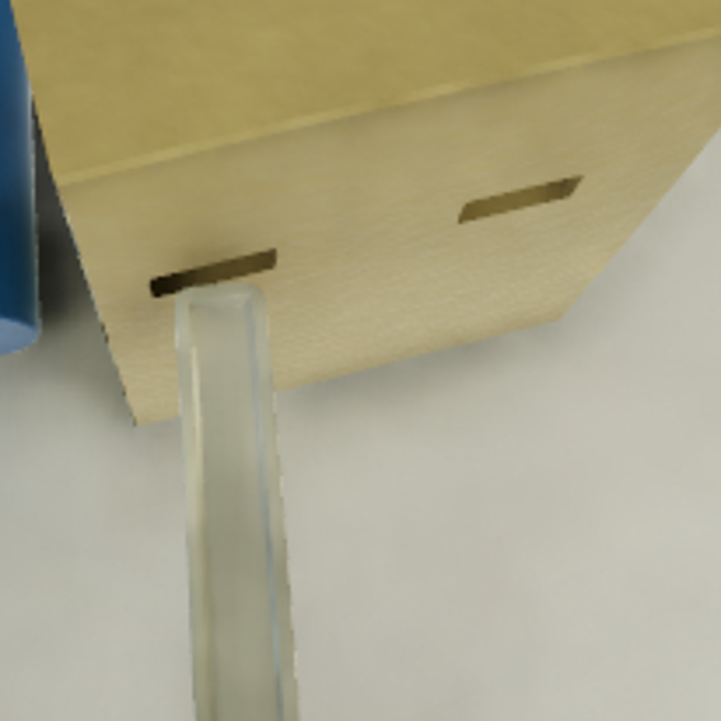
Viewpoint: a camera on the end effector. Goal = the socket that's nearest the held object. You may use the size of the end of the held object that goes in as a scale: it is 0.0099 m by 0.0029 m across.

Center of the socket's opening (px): (213, 273)
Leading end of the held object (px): (219, 288)
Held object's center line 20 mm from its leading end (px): (231, 477)
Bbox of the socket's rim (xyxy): [147, 247, 278, 299]
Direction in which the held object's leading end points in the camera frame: [-0.05, -0.97, 0.23]
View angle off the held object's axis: 74°
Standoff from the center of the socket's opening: 3 mm
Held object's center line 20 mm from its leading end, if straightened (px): (267, 471)
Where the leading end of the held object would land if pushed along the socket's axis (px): (211, 260)
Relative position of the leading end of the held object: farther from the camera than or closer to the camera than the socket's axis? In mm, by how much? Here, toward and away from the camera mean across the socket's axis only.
5 mm closer
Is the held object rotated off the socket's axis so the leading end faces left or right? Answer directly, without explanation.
Right
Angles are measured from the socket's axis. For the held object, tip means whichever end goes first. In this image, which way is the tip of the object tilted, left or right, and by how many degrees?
Right, 11 degrees
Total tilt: 11°
